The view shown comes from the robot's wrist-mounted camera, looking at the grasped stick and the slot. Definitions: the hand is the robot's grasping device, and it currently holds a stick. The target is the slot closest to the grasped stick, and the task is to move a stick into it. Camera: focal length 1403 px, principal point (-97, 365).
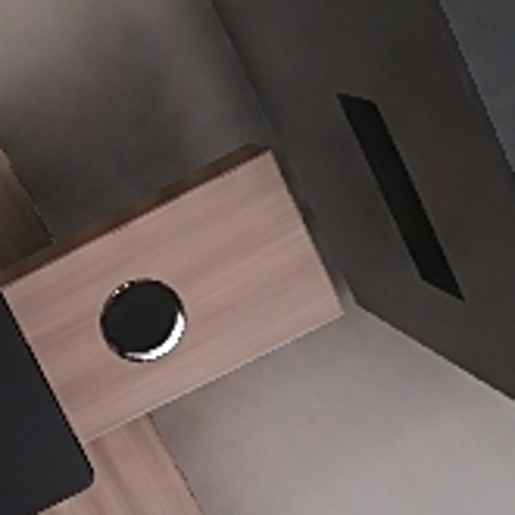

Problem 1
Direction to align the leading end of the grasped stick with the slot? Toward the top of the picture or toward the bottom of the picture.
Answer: down
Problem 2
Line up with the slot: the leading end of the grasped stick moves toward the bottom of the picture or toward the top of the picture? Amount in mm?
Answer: 2 mm down
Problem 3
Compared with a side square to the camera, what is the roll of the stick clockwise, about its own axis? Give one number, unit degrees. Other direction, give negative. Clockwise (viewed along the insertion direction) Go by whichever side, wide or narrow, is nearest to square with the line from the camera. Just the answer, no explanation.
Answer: 16
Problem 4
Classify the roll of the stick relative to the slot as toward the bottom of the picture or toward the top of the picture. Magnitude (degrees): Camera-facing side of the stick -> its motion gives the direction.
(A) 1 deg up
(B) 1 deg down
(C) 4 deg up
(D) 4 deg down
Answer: C
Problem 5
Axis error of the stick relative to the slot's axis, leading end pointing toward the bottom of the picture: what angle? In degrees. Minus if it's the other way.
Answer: 3
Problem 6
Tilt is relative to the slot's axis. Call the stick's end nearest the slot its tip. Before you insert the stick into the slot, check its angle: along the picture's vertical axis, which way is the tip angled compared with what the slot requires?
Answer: Down
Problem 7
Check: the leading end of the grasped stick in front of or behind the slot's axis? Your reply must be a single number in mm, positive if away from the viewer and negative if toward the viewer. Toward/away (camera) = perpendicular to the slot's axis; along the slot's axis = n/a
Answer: 13
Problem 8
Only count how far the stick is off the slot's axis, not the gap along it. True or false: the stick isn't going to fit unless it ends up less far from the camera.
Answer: True
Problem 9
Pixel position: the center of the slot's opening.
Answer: (400, 196)
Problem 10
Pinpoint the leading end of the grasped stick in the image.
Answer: (299, 226)
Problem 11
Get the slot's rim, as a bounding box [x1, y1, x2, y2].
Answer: [335, 91, 467, 303]
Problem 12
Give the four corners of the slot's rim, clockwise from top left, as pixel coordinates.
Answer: (335, 91), (376, 102), (467, 303), (422, 280)
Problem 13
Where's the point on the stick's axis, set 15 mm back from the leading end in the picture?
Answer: (155, 299)
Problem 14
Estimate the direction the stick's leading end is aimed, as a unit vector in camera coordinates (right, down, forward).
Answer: [0.89, -0.45, -0.10]
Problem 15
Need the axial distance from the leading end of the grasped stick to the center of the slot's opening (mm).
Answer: 6
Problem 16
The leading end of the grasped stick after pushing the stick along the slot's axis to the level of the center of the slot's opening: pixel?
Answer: (353, 196)
